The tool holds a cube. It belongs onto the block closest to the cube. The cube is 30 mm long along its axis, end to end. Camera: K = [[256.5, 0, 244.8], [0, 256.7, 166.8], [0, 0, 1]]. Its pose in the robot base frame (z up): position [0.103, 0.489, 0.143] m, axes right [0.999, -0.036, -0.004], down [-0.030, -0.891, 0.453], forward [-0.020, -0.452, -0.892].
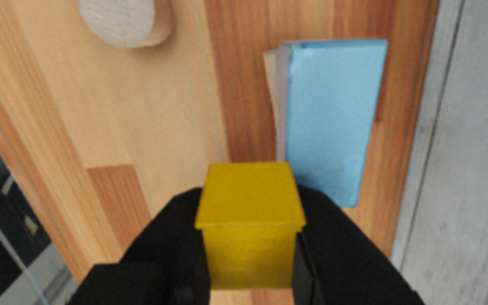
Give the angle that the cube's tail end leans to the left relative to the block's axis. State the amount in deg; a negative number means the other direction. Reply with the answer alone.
1

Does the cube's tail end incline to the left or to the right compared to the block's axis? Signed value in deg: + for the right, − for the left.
-1

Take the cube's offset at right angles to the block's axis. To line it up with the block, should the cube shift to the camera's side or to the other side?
the camera's side

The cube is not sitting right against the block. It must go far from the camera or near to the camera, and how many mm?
Near to the camera, by 10 mm.

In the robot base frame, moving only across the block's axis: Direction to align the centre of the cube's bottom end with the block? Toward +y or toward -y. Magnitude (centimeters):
+y, 1.9 cm

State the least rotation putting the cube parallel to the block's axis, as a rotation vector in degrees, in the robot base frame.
[-5, 0, 0]

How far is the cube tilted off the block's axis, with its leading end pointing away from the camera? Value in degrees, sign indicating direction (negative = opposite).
-5

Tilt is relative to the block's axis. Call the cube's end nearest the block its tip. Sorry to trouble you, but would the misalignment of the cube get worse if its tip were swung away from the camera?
No

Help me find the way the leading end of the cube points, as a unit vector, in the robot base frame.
[0.00, 0.09, -1.00]

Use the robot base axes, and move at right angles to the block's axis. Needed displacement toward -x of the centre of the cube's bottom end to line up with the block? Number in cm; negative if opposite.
-2.8

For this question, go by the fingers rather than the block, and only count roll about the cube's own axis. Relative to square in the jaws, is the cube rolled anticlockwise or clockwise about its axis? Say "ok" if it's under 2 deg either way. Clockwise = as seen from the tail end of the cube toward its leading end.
ok

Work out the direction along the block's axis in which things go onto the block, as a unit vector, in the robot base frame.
[0.00, 0.00, -1.00]

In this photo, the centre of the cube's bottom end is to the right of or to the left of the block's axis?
Left

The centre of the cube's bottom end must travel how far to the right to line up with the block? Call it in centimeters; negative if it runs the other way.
3.3

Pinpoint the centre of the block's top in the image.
[328, 138]

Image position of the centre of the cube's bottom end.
[249, 193]

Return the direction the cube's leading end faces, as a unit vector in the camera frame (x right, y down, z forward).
[0.00, -0.53, 0.85]

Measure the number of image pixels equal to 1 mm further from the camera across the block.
2.6

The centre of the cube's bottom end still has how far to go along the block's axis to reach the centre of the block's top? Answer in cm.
0.3 cm

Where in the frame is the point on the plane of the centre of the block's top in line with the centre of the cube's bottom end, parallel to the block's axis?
[249, 188]
